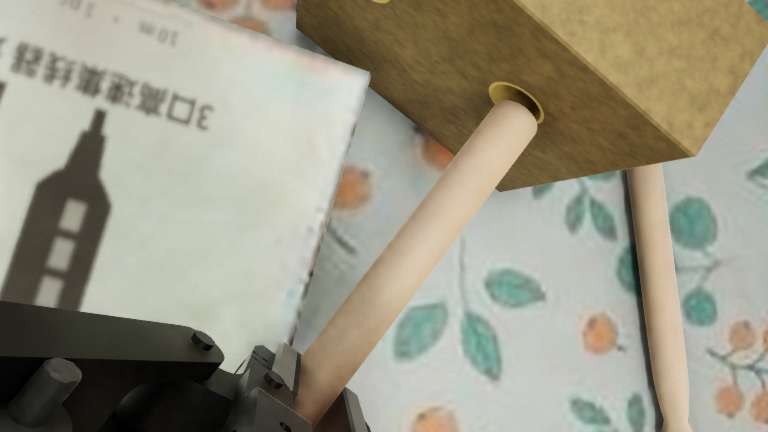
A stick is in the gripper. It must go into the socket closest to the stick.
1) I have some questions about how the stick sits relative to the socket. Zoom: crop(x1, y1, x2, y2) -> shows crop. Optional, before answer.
crop(400, 30, 600, 230)
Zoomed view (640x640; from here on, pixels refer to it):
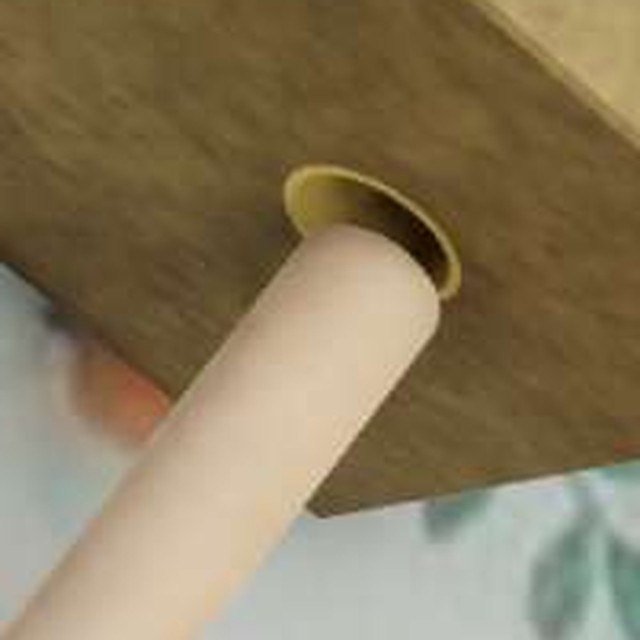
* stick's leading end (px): [390, 257]
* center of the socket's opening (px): [370, 236]
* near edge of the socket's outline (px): [395, 199]
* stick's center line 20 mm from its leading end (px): [274, 409]
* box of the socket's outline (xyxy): [294, 174, 449, 295]
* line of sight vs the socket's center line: 62.9°
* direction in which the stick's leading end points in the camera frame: [0.61, -0.79, 0.09]
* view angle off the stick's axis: 65.6°
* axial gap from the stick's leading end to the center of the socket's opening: 1.8 mm
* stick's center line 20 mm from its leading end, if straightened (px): [281, 410]
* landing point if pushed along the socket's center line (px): [400, 243]
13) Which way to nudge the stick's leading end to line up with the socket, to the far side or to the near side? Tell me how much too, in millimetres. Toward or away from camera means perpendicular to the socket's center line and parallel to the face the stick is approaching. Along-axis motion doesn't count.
far side, 2.3 mm
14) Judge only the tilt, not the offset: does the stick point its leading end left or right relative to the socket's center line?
right
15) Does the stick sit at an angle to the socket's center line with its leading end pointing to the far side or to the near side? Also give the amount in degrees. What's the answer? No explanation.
near side, 2.5°
